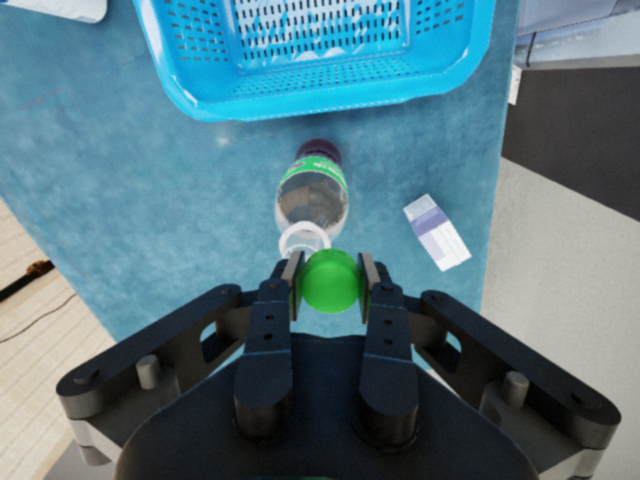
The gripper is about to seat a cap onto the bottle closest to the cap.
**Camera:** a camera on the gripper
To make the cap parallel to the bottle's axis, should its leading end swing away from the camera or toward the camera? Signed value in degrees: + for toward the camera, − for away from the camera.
11

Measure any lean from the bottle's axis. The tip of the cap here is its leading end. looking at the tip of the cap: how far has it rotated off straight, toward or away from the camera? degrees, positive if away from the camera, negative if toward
+11°

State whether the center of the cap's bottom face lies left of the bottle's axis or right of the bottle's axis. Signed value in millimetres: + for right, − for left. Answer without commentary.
16.6

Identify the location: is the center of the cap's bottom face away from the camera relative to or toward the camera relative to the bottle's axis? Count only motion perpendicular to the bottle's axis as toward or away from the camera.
Toward

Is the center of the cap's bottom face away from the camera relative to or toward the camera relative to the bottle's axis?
Toward

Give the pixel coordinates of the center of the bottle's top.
(302, 262)

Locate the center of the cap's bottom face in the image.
(330, 274)

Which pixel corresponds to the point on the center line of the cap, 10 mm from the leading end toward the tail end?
(330, 282)

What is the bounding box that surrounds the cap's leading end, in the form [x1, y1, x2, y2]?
[303, 248, 358, 298]

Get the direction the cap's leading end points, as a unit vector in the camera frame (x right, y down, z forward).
[0.06, -0.33, 0.94]

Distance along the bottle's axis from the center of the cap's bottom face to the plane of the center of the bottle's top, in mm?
11.3 mm

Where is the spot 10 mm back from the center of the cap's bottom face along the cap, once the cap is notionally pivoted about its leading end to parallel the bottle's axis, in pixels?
(330, 286)

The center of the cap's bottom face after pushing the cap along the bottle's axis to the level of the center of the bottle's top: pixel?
(330, 262)
